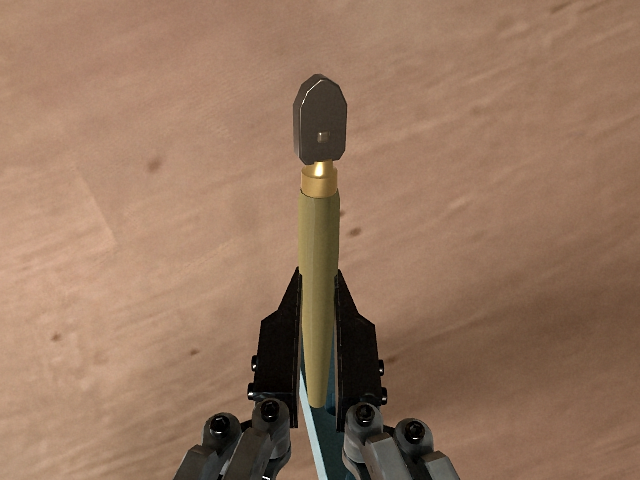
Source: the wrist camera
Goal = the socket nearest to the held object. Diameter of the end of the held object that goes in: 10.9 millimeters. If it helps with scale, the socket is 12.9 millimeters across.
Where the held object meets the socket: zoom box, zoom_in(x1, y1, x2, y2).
zoom_in(250, 340, 380, 470)
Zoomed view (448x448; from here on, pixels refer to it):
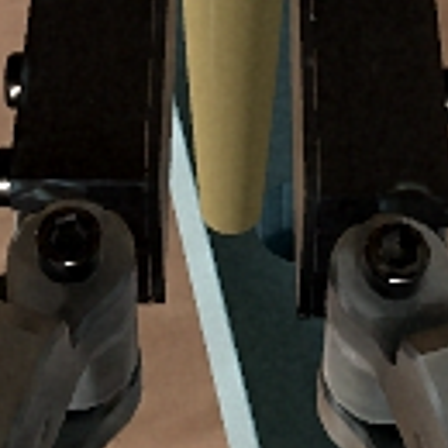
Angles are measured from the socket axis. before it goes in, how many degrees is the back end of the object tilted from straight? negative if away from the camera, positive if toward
-3.9°
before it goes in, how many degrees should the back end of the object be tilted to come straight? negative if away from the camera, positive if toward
+3.9°
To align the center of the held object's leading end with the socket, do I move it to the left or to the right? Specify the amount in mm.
9.7 mm right
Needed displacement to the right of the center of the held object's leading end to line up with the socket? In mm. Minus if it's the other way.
9.7
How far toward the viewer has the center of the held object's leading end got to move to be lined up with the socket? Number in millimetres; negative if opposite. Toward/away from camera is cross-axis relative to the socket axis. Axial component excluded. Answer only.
-1.9
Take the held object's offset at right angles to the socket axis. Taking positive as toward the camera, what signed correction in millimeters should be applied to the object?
-1.9 mm
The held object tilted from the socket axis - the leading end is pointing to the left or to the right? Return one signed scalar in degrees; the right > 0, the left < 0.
-0.8
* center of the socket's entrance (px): (300, 220)
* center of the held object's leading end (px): (231, 207)
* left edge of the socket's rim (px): (254, 219)
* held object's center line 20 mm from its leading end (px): (232, 112)
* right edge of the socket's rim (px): (346, 221)
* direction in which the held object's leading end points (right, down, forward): [-0.01, 0.82, 0.57]
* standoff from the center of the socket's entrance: 6.1 mm
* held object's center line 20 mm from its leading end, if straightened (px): (229, 120)
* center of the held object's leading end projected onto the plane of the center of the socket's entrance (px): (231, 231)
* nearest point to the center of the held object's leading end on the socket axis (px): (301, 196)
